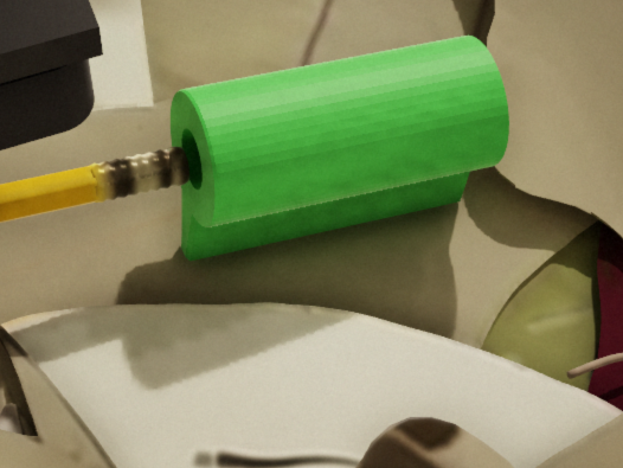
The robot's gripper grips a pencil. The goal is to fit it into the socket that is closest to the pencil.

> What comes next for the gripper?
It's lined up and straight, so push it straight in.
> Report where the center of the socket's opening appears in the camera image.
(191, 159)
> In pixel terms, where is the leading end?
(184, 164)
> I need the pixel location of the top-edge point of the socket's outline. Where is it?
(185, 128)
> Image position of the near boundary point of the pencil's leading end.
(189, 163)
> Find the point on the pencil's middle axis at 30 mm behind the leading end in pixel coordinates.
(37, 195)
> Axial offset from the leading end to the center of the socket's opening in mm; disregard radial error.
1 mm
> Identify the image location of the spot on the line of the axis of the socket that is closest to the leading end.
(184, 160)
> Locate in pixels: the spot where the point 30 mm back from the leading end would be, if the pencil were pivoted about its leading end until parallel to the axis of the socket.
(37, 194)
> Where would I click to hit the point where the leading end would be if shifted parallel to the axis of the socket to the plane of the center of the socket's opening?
(190, 163)
